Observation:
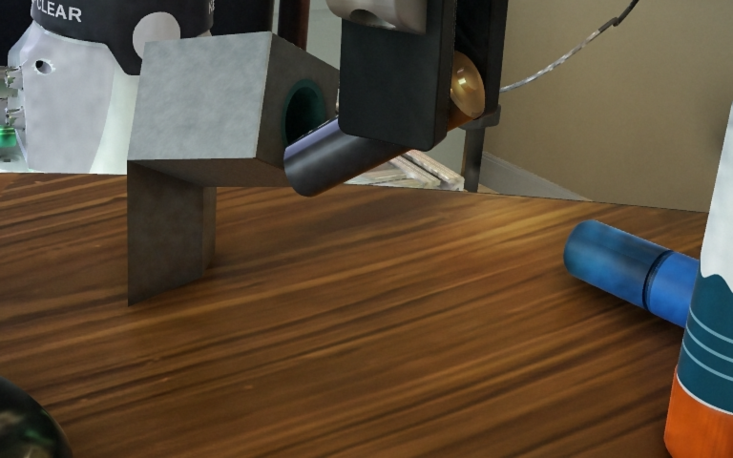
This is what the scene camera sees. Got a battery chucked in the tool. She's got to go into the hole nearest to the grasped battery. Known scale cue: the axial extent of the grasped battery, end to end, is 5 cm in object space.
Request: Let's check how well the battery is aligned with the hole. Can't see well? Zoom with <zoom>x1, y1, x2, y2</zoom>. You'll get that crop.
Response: <zoom>250, 0, 570, 320</zoom>
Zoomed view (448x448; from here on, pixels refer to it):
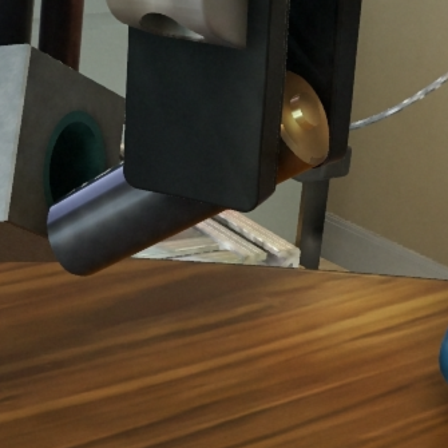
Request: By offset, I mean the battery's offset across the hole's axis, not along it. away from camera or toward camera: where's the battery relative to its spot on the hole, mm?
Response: toward camera, 8 mm
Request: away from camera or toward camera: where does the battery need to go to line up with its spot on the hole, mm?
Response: away from camera, 8 mm
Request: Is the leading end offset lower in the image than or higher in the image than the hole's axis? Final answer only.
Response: Lower
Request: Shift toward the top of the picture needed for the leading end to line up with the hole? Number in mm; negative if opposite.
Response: 11
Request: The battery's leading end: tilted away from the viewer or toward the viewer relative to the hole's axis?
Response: Away
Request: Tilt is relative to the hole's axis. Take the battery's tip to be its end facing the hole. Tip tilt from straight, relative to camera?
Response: 6° away from the camera.
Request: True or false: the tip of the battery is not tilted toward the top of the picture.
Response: True
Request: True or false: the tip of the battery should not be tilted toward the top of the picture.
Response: False
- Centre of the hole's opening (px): [74, 168]
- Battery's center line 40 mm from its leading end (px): [259, 134]
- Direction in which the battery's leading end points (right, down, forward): [-0.71, 0.35, 0.61]
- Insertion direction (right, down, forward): [-0.84, -0.02, 0.54]
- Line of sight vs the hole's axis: 54°
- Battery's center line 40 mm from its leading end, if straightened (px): [293, 236]
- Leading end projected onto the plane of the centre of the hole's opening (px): [46, 238]
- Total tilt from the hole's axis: 23°
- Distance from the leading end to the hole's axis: 14 mm
